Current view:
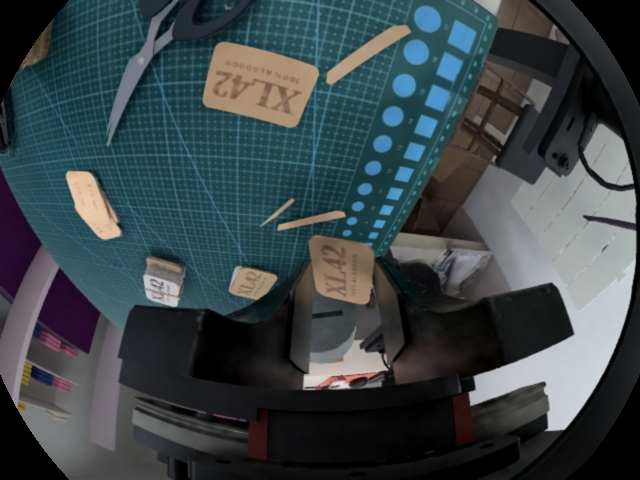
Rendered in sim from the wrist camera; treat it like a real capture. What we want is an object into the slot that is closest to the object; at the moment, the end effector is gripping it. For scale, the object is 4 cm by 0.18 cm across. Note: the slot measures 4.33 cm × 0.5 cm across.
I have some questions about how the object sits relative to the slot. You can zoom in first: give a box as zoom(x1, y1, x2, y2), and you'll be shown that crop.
zoom(260, 190, 430, 360)
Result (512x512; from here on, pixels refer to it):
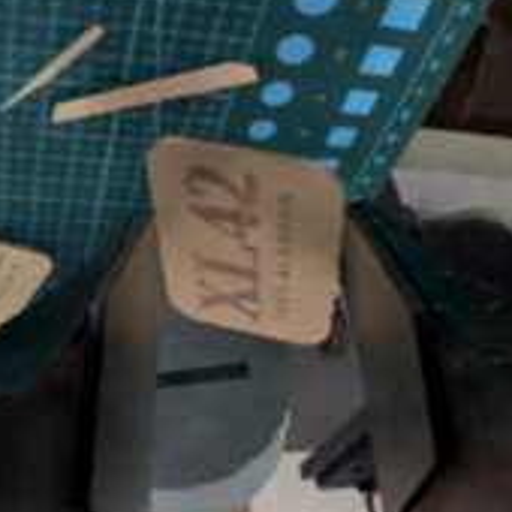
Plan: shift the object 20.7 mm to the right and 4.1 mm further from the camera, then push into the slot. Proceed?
Not yet. That move goes the wrong way. Tilt the object's rear end 7 degrees nearer to the camera, pivoting on its leading end. Twist it 25 degrees anticlockwise, as seen from its rear end. Move the object 20.7 mm to the left and 4.1 mm further from the camera. Then guide it straight in.
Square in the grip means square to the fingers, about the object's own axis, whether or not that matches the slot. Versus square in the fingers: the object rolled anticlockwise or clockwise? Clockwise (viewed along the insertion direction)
clockwise
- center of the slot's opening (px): [175, 378]
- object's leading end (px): [248, 329]
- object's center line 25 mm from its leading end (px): [246, 265]
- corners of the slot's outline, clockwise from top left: [101, 378], [248, 361], [250, 377], [102, 393]
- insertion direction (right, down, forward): [0.08, 0.66, 0.75]
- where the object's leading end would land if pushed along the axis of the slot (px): [247, 383]
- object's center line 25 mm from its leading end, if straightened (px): [248, 276]
